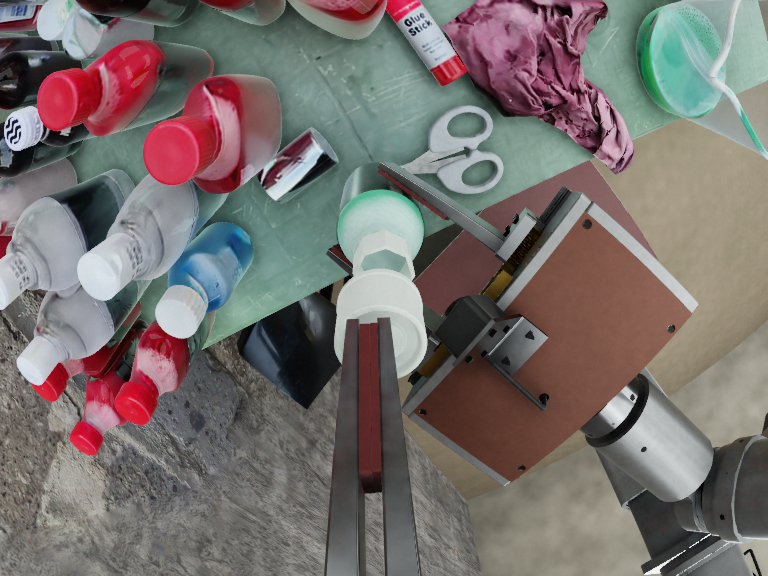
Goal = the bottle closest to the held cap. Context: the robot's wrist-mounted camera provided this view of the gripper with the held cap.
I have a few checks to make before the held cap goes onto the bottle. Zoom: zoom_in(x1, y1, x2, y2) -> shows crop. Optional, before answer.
zoom_in(290, 210, 470, 390)
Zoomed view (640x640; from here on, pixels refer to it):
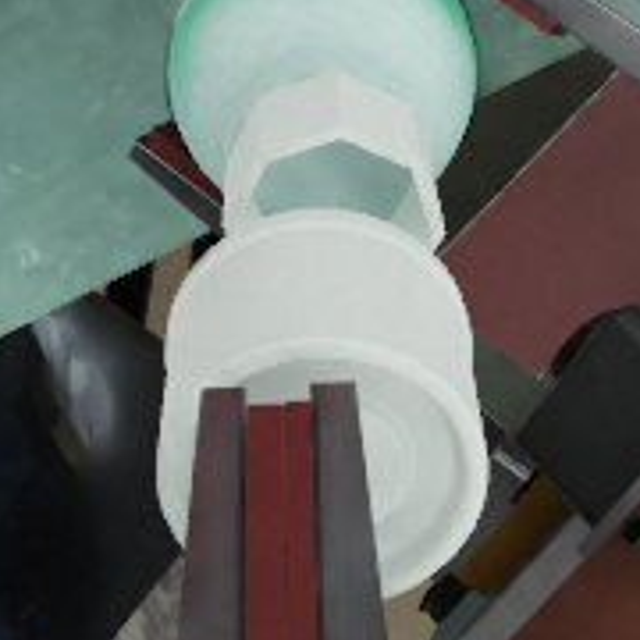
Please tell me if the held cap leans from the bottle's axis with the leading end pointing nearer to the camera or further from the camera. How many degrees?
4° further
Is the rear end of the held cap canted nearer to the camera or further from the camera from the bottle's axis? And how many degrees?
4° nearer
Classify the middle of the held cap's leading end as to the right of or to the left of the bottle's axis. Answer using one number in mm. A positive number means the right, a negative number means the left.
-2.6
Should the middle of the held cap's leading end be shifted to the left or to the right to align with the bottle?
Right
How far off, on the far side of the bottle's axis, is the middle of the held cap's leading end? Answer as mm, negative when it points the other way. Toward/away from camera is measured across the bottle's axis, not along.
1.8
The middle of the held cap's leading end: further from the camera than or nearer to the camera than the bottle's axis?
Further
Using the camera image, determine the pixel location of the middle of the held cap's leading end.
(318, 341)
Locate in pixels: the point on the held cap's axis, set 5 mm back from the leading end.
(319, 365)
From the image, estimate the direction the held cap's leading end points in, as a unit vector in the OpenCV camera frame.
[-0.02, -0.45, 0.89]
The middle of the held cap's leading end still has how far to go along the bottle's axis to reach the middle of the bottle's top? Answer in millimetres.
20.7 mm
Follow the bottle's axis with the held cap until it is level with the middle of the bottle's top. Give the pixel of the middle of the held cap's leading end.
(313, 243)
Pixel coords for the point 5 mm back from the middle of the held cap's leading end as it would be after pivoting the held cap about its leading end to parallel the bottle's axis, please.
(319, 368)
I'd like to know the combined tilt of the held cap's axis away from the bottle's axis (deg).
4
